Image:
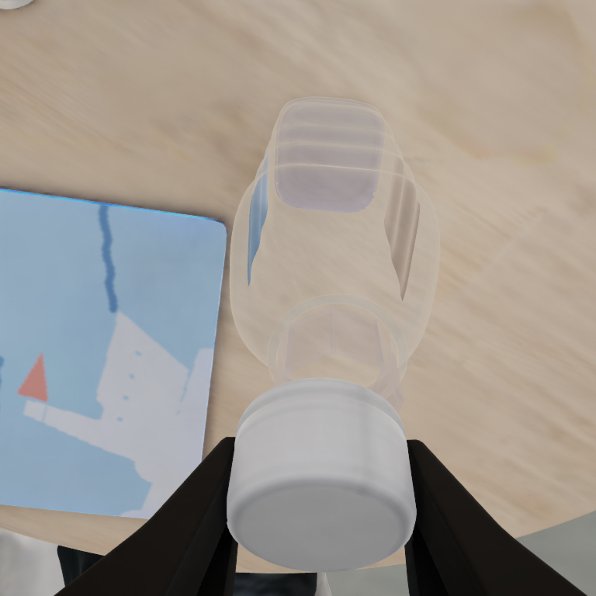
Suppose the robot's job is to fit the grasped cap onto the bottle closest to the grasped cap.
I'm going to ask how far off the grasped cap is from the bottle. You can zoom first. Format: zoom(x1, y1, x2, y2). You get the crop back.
zoom(170, 266, 500, 596)
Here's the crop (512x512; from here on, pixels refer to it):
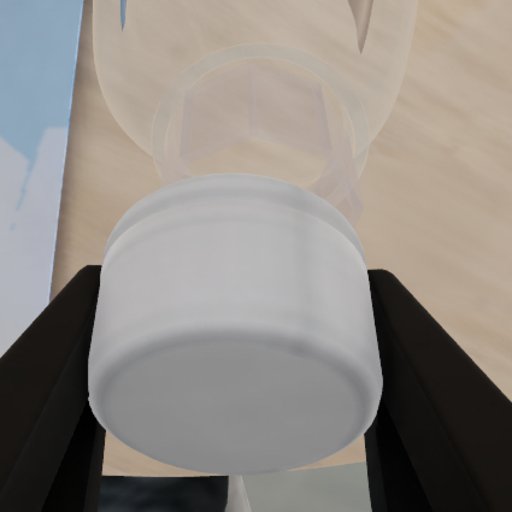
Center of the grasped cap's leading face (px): (233, 250)
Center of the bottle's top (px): (259, 213)
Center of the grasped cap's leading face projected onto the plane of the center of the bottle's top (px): (233, 222)
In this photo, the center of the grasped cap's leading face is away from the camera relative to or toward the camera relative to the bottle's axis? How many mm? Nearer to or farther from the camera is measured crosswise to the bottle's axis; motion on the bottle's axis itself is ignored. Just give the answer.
1 mm away
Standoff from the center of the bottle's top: 5 mm
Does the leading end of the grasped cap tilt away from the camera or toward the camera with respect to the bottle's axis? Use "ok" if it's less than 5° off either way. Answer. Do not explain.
Toward
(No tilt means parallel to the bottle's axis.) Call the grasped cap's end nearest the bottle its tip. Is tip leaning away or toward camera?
toward
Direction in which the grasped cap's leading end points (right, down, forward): [0.04, -0.63, 0.78]
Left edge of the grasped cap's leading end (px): (111, 250)
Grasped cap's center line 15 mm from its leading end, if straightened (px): (234, 341)
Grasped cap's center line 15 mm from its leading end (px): (232, 357)
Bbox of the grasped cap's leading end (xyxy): [111, 165, 358, 322]
